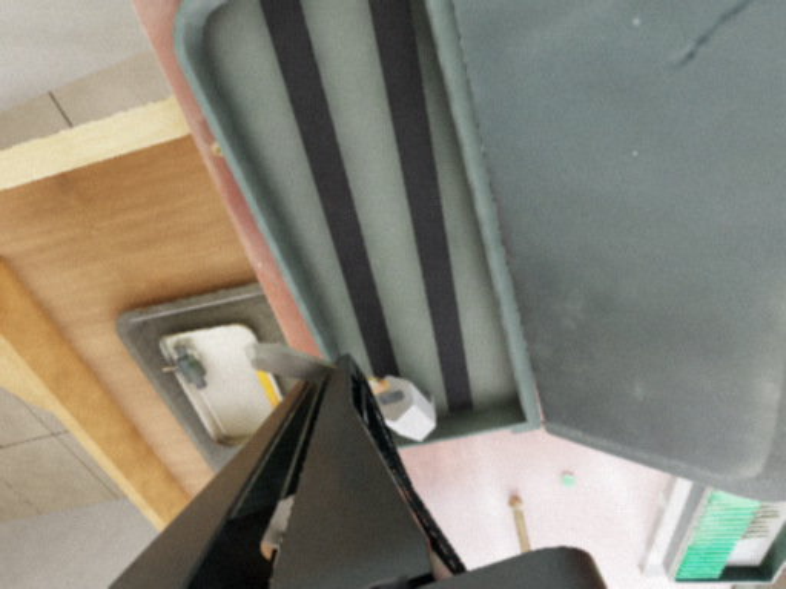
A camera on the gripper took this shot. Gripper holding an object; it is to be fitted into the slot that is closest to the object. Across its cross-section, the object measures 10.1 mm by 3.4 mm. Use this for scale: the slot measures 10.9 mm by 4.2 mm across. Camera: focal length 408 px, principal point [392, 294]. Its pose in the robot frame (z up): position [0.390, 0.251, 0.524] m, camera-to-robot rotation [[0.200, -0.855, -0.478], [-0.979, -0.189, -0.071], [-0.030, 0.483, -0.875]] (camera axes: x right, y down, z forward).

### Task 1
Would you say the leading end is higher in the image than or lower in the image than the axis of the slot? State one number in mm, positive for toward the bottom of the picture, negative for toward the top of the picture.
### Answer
-3.8

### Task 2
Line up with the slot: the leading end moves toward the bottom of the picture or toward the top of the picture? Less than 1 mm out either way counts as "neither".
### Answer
down

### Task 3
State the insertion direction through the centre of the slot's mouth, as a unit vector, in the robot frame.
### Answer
[-0.74, -0.47, -0.48]

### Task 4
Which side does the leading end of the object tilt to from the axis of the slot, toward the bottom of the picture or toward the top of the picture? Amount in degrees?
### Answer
up, 13°

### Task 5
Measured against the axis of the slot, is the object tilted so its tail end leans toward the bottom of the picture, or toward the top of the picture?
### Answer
down

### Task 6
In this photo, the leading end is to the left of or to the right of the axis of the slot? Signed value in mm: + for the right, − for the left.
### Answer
-5.0

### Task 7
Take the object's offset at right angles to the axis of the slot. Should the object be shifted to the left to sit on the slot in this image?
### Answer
No

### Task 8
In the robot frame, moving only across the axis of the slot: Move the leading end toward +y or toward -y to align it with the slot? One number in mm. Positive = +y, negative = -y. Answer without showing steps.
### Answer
-4.9

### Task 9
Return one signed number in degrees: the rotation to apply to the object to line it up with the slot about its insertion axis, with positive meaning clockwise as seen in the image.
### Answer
7

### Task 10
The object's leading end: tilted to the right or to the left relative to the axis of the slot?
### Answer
left

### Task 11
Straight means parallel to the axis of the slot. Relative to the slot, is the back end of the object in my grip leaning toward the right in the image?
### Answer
Yes
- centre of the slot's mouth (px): [391, 397]
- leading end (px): [378, 388]
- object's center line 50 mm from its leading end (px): [326, 374]
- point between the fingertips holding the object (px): [340, 382]
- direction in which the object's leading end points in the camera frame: [0.26, 0.30, 0.92]
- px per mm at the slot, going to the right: 2.4
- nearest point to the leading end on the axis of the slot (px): [390, 397]
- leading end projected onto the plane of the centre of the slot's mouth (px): [379, 389]
